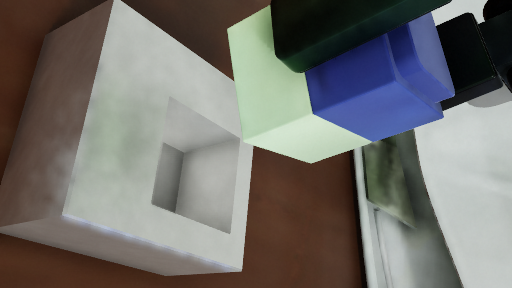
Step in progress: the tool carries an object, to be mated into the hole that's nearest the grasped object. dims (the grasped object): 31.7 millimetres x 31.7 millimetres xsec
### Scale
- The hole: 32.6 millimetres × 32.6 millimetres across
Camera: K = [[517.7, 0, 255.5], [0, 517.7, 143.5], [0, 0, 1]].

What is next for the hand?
Swing the object's back end 7 degrees down in the image and 4 degrees closer to the camera, pivoting on its leading end. Twist it 11 degrees clockwise, as seen from its back end. Move the object 13.6 mm down in the image and 4.1 mm closer to the camera. Then push it straight in.

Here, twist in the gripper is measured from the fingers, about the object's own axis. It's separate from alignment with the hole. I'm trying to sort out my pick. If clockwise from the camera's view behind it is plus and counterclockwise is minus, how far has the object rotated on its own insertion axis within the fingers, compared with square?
-12°

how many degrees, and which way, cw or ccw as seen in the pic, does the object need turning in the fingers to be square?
12° cw

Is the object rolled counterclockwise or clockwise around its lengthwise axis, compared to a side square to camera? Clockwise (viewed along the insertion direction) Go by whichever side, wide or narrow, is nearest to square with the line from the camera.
clockwise
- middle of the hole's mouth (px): (200, 167)
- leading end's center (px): (270, 99)
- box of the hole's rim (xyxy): [150, 95, 240, 234]
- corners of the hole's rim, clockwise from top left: (169, 95), (240, 138), (230, 234), (150, 204)
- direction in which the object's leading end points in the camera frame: [-0.79, 0.31, 0.53]
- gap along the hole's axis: 27.2 mm
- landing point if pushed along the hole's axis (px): (198, 121)
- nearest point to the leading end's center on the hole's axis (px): (275, 150)
